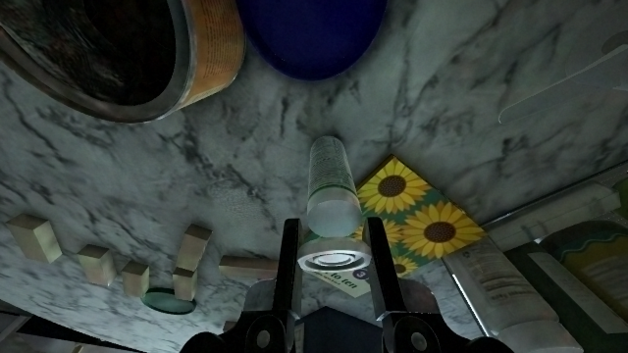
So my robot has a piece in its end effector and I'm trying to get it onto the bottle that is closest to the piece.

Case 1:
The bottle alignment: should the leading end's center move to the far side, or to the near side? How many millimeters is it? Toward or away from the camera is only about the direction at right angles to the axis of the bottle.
near side, 2.3 mm

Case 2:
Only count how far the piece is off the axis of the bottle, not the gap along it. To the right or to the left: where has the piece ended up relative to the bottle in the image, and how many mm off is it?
To the left, 1.8 mm

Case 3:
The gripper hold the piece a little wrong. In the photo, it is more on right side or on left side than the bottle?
Left side

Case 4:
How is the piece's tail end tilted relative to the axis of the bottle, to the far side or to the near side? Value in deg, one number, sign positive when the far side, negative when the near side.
16

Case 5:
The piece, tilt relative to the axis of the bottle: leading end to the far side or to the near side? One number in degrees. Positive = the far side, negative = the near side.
-16
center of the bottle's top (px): [334, 220]
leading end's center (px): [333, 249]
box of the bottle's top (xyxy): [306, 199, 363, 238]
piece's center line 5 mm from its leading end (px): [334, 261]
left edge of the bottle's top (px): [306, 222]
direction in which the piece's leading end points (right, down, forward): [-0.02, -0.77, 0.64]

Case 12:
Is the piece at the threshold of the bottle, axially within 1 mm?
no
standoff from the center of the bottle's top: 15.6 mm
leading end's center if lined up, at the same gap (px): [337, 246]
